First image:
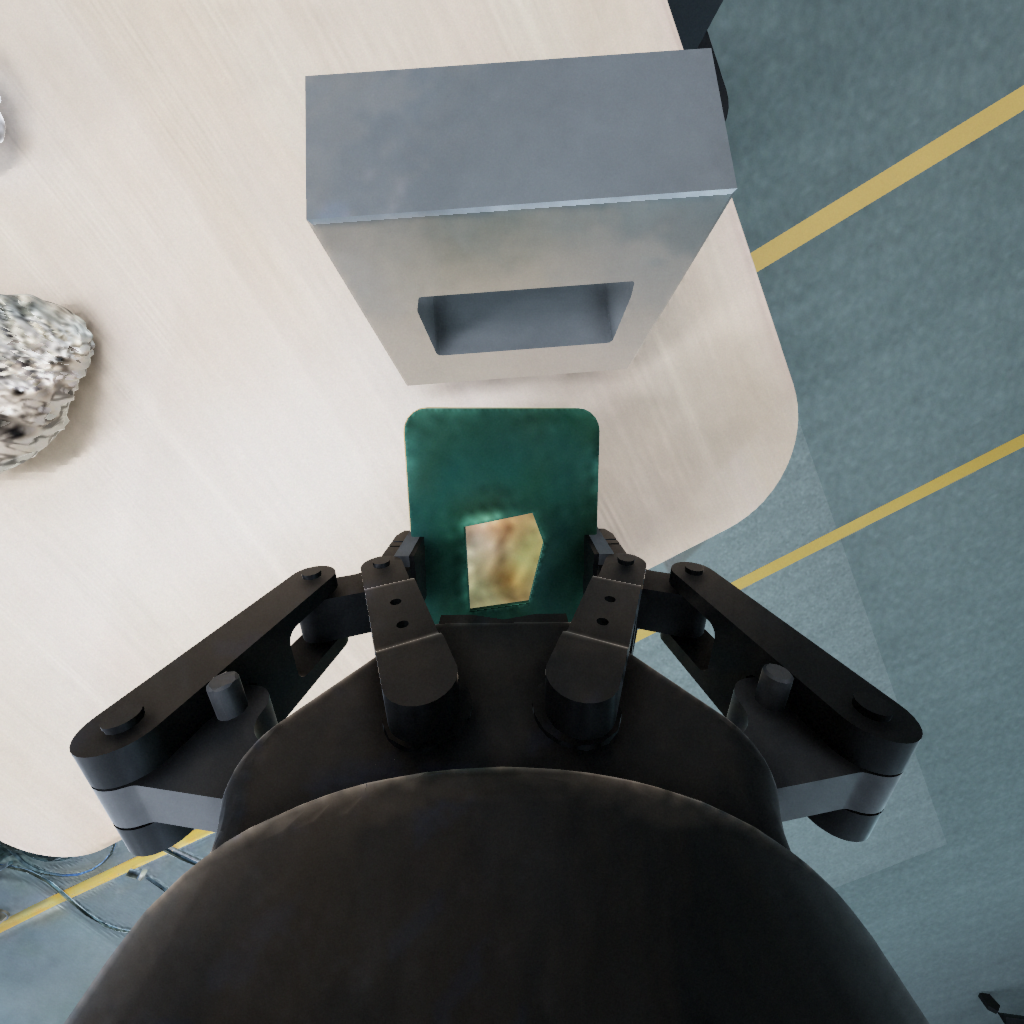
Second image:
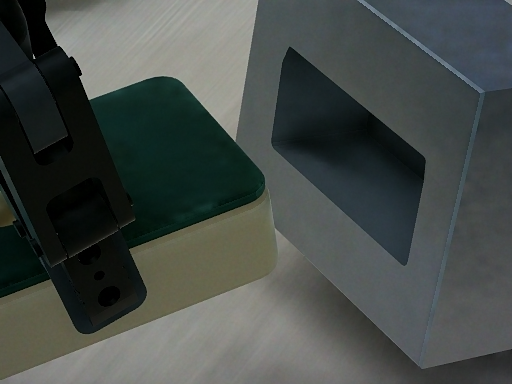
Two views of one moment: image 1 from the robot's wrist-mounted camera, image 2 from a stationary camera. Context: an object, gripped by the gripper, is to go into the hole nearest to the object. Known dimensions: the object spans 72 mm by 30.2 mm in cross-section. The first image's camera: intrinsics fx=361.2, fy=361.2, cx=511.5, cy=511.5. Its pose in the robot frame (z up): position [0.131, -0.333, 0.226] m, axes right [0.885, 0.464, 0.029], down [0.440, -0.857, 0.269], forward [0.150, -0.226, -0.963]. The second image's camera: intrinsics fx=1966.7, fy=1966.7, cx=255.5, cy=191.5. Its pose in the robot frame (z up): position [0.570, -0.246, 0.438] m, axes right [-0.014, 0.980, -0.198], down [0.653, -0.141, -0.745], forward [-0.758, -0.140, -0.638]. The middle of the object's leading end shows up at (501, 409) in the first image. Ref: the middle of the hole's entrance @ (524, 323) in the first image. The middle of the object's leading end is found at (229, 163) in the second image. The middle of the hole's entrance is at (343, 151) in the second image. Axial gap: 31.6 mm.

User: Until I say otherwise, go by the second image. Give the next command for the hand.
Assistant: Tilt the object's back end 12° toward the top of the picture and 12° to the near side, pivoting on its leading end. Shift the object 12.8 mm to the near side. Then slide it straight in.
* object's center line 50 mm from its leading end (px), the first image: (503, 535)
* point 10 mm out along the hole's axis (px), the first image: (526, 347)
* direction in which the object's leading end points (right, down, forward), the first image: [-0.01, -0.99, -0.15]
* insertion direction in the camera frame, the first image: [-0.08, -0.99, 0.13]
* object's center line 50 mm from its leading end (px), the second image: (72, 222)
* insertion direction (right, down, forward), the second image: [0.85, -0.13, 0.51]
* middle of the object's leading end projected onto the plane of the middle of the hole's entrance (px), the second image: (319, 150)
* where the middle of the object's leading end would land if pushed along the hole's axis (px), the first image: (495, 334)
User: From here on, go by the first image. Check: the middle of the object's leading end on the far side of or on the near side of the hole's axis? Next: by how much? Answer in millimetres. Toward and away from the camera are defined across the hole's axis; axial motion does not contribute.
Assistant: far side, 5.1 mm
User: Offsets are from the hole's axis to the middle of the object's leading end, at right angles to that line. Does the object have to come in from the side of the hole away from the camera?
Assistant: Yes
